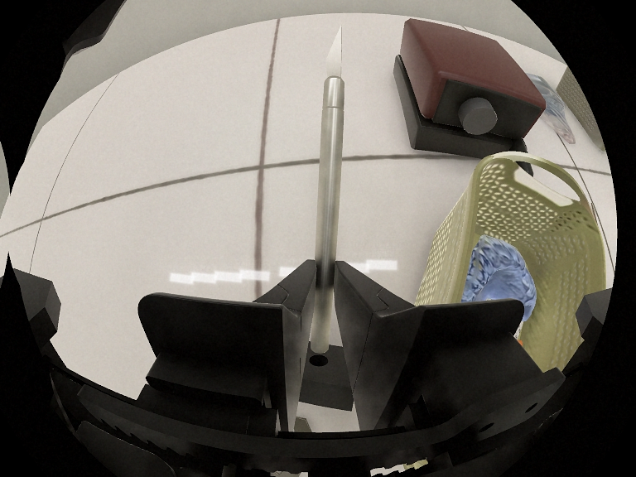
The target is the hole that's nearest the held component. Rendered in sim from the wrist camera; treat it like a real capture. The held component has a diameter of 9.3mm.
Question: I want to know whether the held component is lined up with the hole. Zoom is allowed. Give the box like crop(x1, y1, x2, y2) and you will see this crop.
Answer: crop(280, 280, 400, 400)
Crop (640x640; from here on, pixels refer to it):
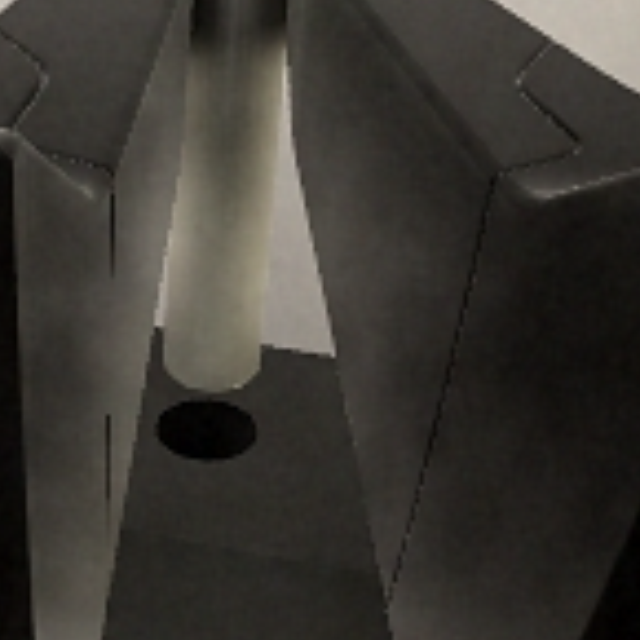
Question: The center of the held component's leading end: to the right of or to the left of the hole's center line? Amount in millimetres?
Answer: 0.0 mm
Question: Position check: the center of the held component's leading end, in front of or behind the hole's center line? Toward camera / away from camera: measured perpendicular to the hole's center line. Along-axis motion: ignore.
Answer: in front
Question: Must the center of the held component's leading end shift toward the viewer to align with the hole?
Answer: no
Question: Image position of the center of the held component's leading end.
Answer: (210, 368)
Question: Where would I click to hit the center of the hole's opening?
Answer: (206, 429)
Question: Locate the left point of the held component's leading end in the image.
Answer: (162, 364)
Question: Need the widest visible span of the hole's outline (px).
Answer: 103
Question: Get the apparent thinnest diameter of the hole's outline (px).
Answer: 62
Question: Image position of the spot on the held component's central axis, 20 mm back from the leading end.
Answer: (222, 196)
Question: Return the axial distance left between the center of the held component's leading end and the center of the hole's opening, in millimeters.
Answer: 10.3
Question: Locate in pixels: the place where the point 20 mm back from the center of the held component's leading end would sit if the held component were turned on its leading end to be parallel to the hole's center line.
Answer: (222, 194)
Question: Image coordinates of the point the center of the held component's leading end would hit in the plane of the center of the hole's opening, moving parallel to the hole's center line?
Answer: (205, 446)
